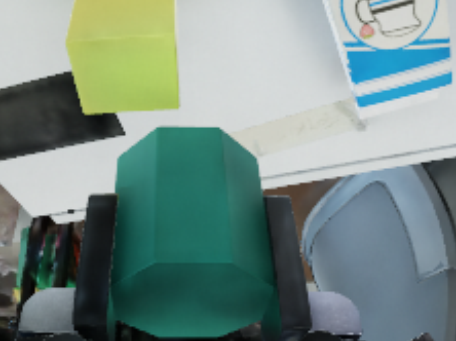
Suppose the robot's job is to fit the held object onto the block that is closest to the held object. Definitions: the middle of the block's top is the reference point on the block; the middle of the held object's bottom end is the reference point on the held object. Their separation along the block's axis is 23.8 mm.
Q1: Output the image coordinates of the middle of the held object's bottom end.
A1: (187, 176)
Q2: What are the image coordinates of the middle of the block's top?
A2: (125, 78)
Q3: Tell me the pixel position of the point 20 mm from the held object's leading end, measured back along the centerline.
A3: (189, 236)
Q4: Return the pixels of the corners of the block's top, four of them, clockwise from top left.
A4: (62, 42), (176, 34), (180, 111), (82, 116)
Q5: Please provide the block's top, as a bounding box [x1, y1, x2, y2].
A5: [62, 34, 180, 116]
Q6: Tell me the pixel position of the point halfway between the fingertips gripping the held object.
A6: (189, 211)
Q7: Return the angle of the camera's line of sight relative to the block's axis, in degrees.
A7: 43 deg
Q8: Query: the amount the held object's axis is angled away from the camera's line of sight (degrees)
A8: 49 deg
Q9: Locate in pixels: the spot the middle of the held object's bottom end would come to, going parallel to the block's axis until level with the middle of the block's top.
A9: (185, 112)
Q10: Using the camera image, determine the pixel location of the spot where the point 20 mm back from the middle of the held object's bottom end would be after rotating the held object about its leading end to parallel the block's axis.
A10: (189, 240)
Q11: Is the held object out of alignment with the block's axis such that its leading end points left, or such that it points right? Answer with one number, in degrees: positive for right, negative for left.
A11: 0
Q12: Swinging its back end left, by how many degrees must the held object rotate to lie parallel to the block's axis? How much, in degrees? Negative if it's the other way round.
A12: 0
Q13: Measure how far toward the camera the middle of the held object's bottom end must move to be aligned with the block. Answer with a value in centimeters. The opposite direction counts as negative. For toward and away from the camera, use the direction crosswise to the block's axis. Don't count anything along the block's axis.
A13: 1.39
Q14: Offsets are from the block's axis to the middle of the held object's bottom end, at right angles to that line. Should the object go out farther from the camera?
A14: No
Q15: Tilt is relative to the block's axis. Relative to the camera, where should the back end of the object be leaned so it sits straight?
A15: Away from the camera
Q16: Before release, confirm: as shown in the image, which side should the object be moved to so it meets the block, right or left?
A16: Left
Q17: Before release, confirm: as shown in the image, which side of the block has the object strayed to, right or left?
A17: Right
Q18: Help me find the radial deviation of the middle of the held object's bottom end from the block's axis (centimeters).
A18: 2.24 cm
